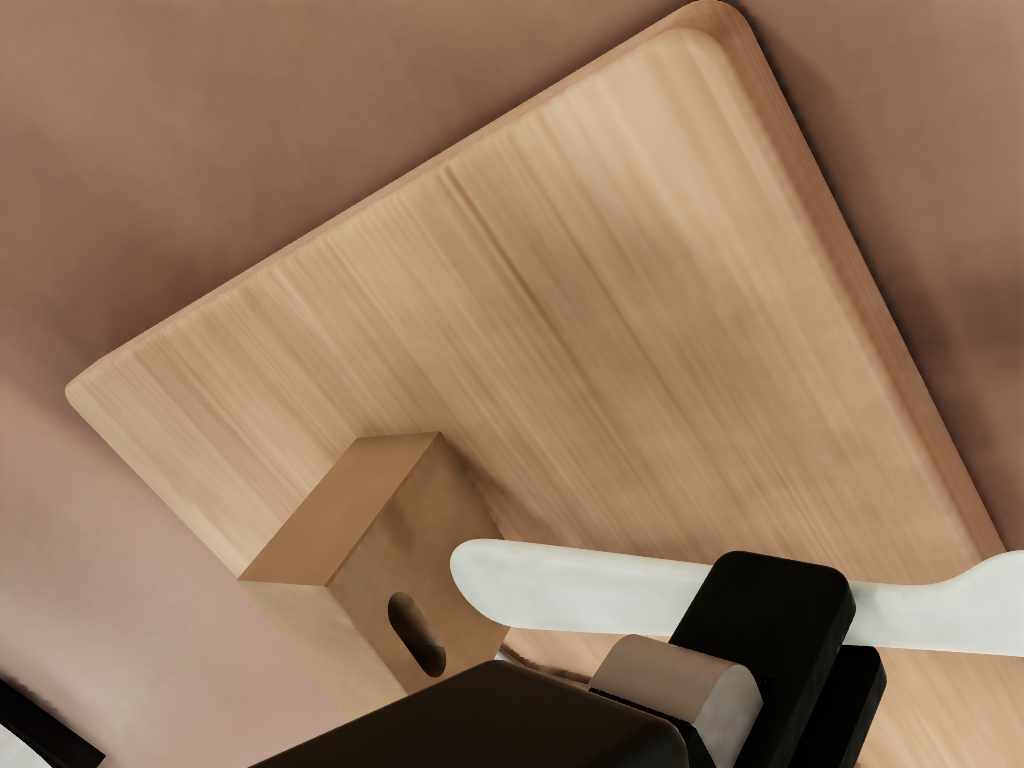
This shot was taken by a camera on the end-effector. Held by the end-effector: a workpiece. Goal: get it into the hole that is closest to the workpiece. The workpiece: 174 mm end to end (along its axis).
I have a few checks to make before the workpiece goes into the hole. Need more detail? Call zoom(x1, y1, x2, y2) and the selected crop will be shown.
zoom(380, 338, 810, 768)
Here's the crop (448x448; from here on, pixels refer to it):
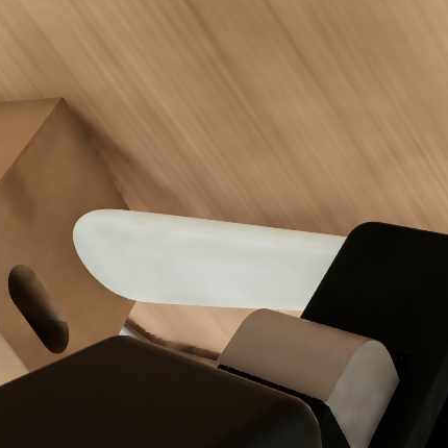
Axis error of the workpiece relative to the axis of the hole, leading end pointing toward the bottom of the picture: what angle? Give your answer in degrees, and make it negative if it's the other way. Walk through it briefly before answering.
Leading end at (83, 252)
50 mm back along its center line: (301, 272)
If it were straight, that would be at (304, 265)
The difference has a component of 7.1 px toward the bottom of the picture
At about 5.94 px/mm, that's 7.1 / 5.94 = 1.2 mm
Its rear end leans asin(1.2 / 50) = 1° that way, so its leading end points toward the top of the picture
Answer: -1
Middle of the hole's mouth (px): (39, 309)
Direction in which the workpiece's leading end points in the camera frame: [-0.79, 0.08, 0.60]
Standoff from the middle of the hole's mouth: 10.8 mm
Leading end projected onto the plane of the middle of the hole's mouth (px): (44, 250)
